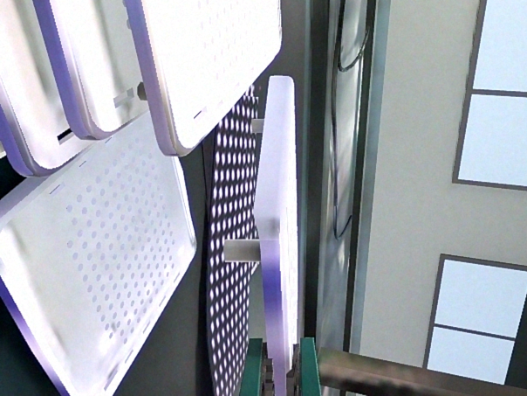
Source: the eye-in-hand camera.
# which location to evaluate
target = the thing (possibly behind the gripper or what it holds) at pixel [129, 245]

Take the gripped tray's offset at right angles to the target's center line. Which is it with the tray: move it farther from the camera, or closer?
Move it farther from the camera, 17 mm.
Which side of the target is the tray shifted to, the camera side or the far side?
The camera side, 17 mm.
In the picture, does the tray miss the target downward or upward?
It misses upward in the picture.
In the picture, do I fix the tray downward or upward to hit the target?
Fix it downward in the picture.
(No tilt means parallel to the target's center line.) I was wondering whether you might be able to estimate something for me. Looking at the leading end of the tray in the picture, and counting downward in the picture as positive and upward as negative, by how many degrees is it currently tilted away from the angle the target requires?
+9°
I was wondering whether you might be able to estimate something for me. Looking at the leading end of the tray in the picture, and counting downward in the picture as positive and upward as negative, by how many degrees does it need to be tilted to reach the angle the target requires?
-9°
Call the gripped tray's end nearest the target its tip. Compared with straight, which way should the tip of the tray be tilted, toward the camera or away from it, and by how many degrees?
Away from the camera, 10°
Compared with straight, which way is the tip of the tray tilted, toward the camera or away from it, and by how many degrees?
Toward the camera, 10°
